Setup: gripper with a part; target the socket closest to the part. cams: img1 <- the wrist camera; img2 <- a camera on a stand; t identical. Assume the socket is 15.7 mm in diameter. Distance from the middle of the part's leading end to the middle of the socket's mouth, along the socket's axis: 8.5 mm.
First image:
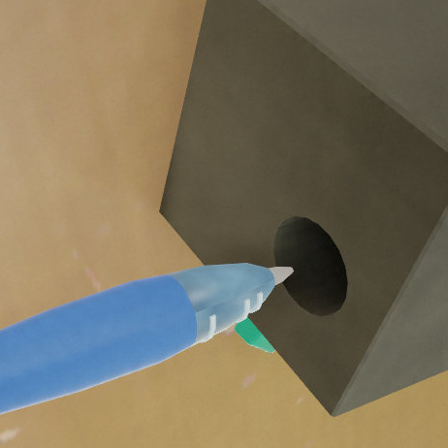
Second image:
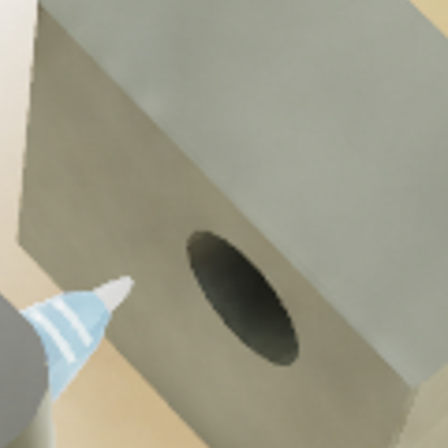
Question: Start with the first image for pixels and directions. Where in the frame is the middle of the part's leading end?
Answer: (291, 269)

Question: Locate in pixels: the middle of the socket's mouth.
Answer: (308, 266)

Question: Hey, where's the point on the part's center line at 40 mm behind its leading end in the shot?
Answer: (34, 360)

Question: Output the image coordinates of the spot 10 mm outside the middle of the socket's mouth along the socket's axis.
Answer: (253, 286)

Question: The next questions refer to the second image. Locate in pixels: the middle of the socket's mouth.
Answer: (242, 298)

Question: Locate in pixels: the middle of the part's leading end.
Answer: (130, 280)

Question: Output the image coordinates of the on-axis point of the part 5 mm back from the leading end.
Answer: (90, 310)

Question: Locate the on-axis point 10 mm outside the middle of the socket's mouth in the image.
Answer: (163, 358)

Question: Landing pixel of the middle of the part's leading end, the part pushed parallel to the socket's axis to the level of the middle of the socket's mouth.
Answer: (197, 229)

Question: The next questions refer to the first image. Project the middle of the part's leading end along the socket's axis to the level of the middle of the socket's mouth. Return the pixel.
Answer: (340, 252)

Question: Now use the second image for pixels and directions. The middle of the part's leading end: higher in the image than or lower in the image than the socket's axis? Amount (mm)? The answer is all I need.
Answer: higher, 7.8 mm

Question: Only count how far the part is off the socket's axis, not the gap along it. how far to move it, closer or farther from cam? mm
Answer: farther, 1.7 mm

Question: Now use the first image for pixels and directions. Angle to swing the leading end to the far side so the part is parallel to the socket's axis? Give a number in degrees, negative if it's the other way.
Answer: 0.6

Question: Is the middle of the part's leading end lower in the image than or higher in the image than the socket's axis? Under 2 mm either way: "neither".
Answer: neither
